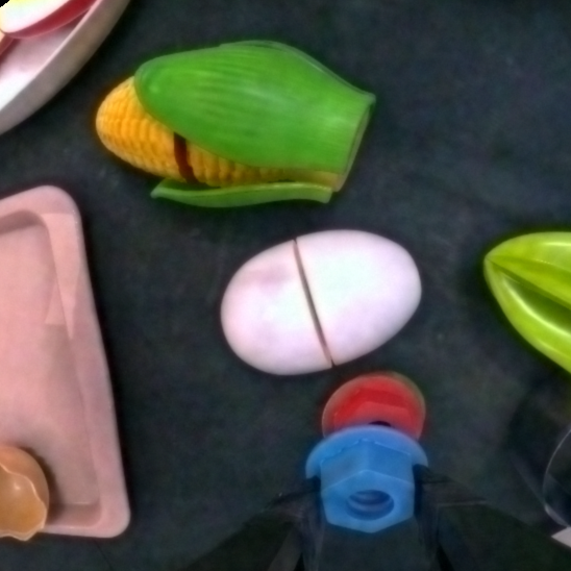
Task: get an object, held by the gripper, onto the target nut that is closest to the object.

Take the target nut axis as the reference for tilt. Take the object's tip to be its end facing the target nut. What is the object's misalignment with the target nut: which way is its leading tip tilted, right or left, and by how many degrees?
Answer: Right, 5.9 degrees
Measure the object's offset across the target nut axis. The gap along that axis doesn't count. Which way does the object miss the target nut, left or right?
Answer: left
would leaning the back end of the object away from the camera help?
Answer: no
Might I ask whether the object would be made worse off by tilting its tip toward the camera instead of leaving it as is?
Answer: Yes
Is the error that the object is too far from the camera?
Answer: Yes
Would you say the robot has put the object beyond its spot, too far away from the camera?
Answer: Yes
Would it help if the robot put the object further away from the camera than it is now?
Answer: No
